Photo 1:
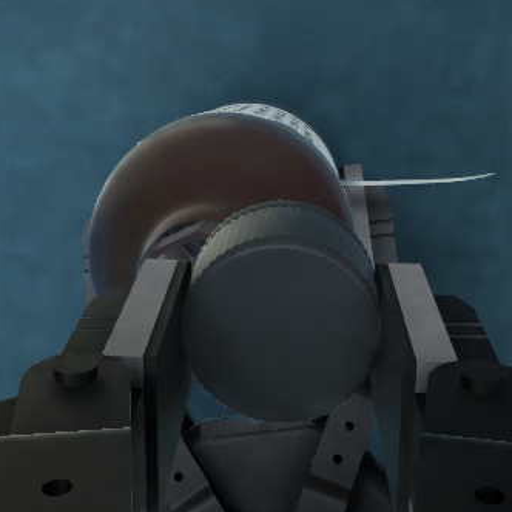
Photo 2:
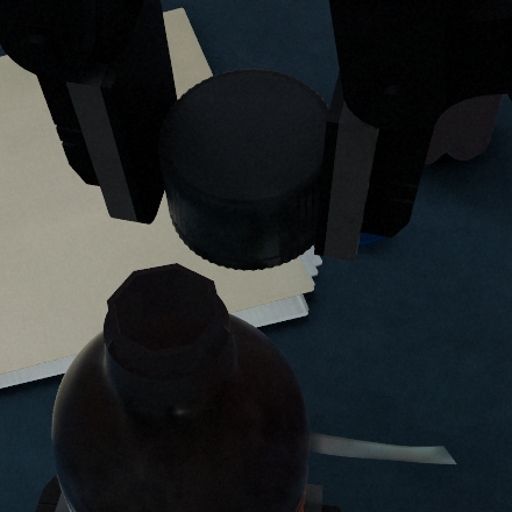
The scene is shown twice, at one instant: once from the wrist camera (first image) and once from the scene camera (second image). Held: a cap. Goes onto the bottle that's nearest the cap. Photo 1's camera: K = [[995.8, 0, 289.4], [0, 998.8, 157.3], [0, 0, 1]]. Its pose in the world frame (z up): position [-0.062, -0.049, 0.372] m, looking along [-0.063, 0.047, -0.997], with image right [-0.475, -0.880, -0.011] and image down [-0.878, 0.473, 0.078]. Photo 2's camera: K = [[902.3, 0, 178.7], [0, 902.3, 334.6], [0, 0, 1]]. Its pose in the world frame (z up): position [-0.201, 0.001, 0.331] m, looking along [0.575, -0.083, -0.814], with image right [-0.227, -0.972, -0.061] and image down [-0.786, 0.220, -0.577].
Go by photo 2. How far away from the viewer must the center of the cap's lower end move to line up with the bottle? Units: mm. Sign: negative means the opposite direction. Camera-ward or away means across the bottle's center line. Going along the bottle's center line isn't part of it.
-2.1
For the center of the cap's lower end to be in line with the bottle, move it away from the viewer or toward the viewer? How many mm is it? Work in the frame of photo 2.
2.1 mm toward
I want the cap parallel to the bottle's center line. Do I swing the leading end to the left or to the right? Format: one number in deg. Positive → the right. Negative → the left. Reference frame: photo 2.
-3
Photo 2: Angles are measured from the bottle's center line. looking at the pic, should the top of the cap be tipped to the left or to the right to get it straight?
right
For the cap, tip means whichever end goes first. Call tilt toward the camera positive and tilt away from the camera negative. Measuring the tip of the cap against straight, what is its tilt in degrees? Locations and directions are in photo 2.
-9°
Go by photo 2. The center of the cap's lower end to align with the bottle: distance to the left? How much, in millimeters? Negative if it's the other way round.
17.7
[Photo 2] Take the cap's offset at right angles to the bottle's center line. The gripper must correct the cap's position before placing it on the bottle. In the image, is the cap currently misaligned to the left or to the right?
To the right
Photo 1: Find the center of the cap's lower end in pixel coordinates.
(283, 287)
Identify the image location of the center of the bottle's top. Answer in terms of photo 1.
(200, 293)
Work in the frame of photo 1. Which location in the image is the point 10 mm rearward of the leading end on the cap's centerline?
(282, 311)
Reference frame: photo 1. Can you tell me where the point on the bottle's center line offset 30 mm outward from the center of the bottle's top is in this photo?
(182, 333)
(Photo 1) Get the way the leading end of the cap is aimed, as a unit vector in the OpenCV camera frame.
[0.01, -0.24, 0.97]
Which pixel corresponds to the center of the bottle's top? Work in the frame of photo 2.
(164, 308)
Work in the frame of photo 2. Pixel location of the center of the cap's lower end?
(250, 200)
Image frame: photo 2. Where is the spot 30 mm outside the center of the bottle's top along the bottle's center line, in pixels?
(152, 207)
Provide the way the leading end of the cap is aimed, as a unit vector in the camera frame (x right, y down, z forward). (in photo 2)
[0.11, 0.44, 0.89]
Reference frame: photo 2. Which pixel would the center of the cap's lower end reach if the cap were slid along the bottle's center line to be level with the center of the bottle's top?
(250, 294)
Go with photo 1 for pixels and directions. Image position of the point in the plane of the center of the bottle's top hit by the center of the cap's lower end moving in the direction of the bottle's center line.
(286, 257)
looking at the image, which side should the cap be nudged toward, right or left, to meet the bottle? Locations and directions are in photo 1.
left
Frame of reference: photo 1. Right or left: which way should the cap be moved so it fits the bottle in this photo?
left
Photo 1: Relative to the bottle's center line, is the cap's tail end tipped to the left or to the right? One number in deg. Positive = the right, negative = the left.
0
